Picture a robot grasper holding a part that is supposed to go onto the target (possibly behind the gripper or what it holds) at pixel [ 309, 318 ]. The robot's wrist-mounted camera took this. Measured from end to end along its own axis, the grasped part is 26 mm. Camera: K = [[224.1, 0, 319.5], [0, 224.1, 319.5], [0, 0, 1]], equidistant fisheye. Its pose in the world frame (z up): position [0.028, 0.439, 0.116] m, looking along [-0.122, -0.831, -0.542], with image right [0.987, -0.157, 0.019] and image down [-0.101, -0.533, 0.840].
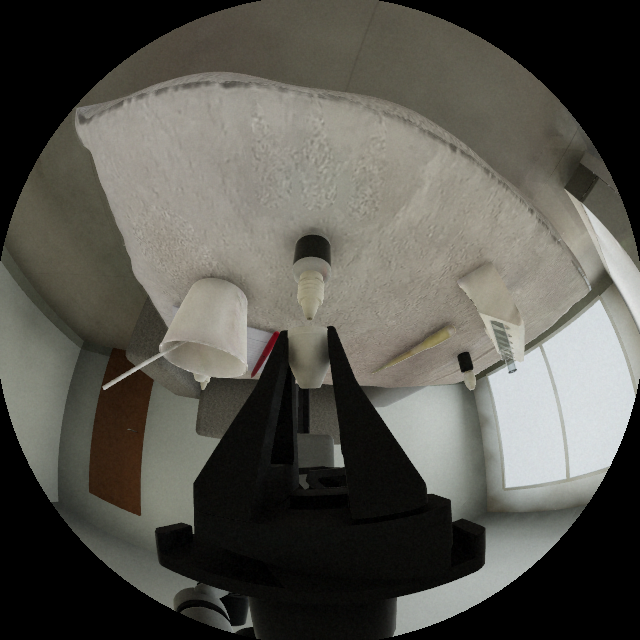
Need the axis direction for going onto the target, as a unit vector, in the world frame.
[0.00, 0.00, -1.00]

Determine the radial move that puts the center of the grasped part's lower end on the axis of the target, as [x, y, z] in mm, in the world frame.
[0.3, -0.2, 0.0]

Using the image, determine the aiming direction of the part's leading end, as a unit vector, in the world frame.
[0.02, 0.25, -0.97]

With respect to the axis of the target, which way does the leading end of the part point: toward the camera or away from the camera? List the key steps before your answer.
Leading end at (308, 331)
20 mm back along its center line: (309, 375)
If it were straight, that would be at (308, 372)
The difference has a component of 3.8 px away from the camera
At about 0.75 px/mm, that's 3.8 / 0.75 = 5.1 mm
Its tail end leans asin(5.1 / 20) = 15° that way, so its leading end points toward the camera
=> toward

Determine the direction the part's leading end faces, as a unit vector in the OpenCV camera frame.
[-0.04, -0.95, 0.31]

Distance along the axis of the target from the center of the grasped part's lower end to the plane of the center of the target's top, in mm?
7.1 mm

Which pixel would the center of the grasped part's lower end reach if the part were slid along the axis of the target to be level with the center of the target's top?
(308, 318)
